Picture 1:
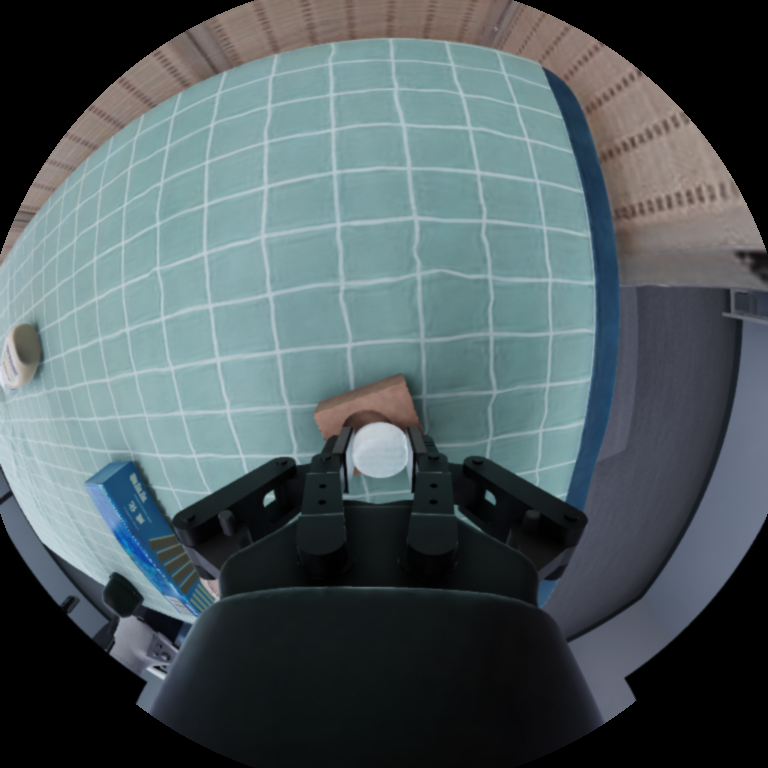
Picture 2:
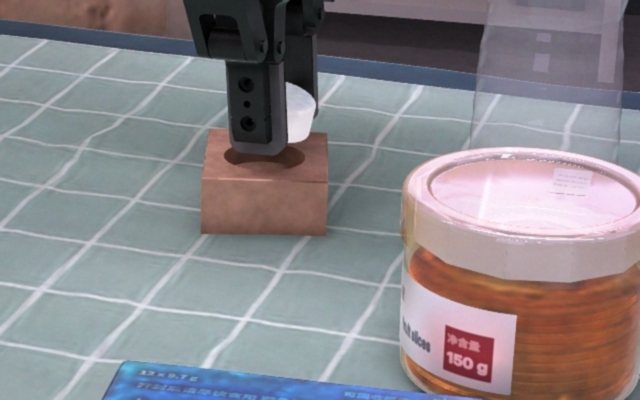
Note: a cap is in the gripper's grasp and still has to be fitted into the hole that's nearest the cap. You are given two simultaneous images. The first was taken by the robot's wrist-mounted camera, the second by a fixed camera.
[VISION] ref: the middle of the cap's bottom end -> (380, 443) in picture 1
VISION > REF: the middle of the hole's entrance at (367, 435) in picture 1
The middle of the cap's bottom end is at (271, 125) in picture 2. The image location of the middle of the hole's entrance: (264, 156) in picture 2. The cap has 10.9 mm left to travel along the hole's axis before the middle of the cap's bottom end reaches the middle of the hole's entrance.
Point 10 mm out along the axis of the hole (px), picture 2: (265, 132)
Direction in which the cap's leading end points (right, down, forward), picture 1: [-0.02, -0.48, 0.88]
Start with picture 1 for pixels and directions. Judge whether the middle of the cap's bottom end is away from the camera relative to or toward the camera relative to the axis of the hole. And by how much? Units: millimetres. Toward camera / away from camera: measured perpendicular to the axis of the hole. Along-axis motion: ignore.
0.0 mm
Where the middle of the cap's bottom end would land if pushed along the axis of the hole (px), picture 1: (379, 434)
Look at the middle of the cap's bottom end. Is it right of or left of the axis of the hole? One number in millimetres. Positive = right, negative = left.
7.1
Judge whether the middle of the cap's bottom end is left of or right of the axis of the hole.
Right
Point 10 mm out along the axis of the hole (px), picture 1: (367, 442)
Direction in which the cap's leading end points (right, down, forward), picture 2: [-0.24, 0.87, 0.44]
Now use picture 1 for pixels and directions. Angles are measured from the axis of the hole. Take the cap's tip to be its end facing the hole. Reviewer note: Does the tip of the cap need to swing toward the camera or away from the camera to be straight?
The tip needs to swing 13° away from the camera.
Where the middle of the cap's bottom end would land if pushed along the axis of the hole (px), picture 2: (271, 150)
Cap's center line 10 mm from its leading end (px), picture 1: (380, 455)
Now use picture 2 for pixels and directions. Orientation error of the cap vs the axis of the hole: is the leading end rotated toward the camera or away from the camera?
Away
